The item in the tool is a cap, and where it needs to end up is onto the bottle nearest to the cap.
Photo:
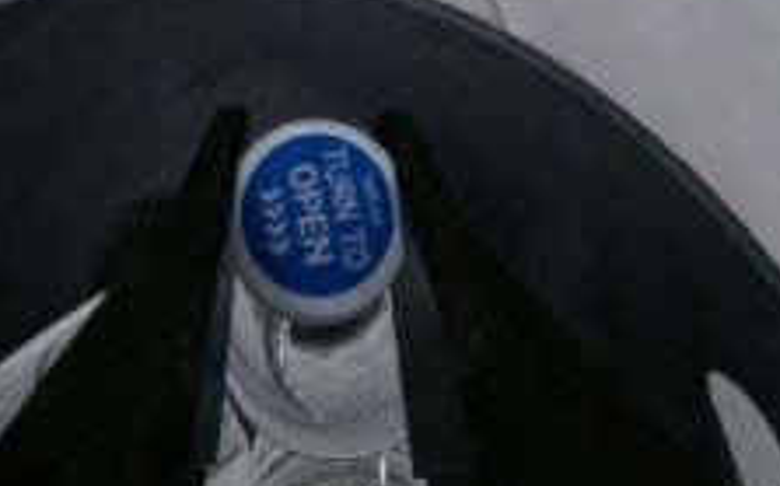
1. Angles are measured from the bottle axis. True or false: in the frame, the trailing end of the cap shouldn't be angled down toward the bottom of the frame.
False

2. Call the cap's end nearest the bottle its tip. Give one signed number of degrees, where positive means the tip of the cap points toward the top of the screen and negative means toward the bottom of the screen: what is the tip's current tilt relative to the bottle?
-9.3

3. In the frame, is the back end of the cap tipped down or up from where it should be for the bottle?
up

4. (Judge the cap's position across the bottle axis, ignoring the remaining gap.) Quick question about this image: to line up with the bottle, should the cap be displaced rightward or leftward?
It should be displaced rightward.

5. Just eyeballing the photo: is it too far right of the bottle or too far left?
It's too far left.

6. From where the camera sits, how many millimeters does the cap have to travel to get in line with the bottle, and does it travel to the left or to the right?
5.9 mm, to the right

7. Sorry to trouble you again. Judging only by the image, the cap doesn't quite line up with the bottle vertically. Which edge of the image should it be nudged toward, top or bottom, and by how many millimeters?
Bottom, 19.2 mm
